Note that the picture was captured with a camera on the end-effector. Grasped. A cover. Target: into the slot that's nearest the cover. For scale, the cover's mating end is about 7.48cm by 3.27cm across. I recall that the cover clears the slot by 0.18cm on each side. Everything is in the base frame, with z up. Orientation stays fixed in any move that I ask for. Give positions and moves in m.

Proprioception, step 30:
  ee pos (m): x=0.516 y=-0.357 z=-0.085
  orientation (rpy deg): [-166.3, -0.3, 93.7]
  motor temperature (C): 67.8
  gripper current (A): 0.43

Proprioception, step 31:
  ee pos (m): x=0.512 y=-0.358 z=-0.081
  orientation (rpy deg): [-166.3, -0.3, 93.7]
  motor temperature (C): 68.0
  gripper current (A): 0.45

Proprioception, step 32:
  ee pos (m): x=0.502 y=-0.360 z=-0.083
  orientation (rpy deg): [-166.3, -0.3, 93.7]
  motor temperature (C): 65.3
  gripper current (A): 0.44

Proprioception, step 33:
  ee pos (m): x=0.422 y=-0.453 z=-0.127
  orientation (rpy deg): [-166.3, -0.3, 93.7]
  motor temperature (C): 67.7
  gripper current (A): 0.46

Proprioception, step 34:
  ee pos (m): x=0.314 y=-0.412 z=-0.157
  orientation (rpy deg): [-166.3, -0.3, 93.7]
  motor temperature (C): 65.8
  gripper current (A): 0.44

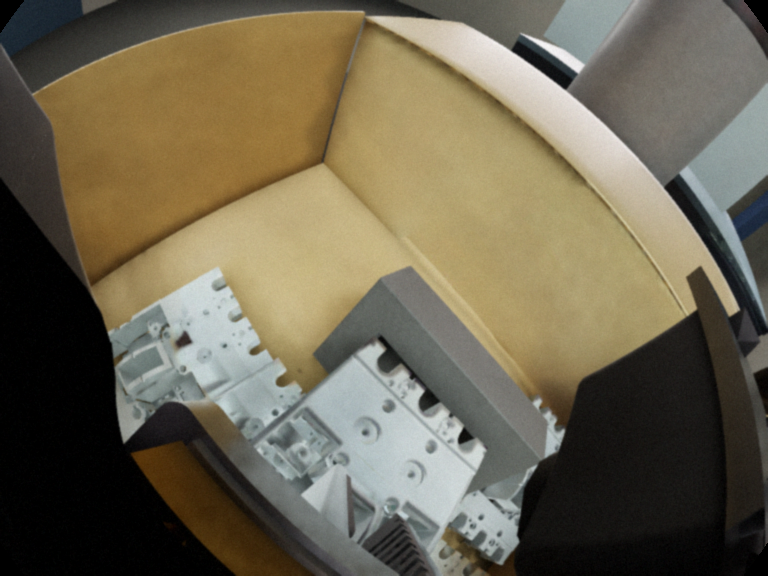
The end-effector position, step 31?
x=0.512 y=-0.358 z=-0.081
